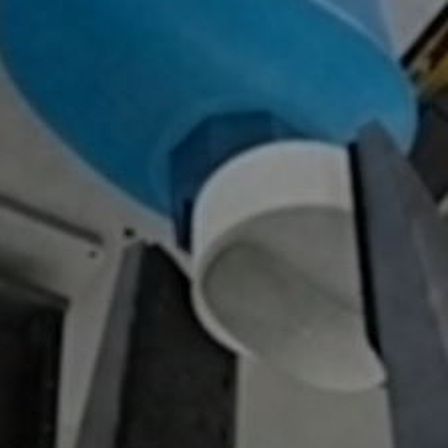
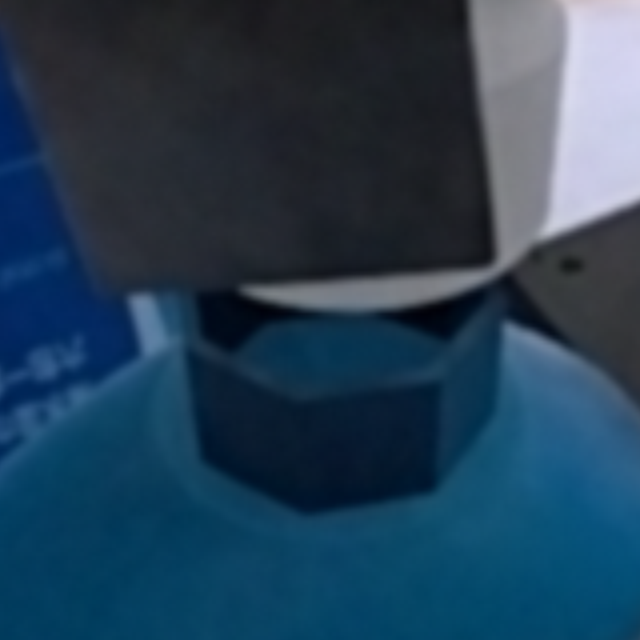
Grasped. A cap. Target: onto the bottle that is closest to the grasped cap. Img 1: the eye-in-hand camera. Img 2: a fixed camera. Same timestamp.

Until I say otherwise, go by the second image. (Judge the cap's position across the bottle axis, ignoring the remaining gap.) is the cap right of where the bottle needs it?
yes
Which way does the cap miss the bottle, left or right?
right
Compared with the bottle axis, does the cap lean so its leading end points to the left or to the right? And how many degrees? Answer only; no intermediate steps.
Right, 1.3°
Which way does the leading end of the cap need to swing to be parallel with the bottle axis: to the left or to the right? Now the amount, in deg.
Left, 1.3°
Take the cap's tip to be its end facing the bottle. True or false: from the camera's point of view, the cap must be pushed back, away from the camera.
False
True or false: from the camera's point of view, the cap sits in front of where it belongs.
False
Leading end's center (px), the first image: [293, 221]
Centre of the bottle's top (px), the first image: [248, 218]
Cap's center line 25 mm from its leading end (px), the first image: [307, 335]
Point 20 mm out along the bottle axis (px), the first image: [256, 307]
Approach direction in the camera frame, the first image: [-0.09, -0.61, 0.79]
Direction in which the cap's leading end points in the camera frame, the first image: [-0.08, -0.60, 0.80]
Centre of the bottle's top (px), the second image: [335, 283]
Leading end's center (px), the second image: [357, 186]
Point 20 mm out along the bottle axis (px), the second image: [330, 50]
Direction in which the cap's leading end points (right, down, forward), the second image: [0.01, 0.87, 0.49]
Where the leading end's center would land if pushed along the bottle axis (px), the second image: [357, 229]
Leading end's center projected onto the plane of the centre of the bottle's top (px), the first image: [290, 203]
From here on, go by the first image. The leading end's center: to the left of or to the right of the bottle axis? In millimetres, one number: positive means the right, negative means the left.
7.2
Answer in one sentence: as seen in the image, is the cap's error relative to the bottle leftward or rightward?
Its error is rightward.
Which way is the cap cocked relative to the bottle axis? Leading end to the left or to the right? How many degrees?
Right, 0.7°
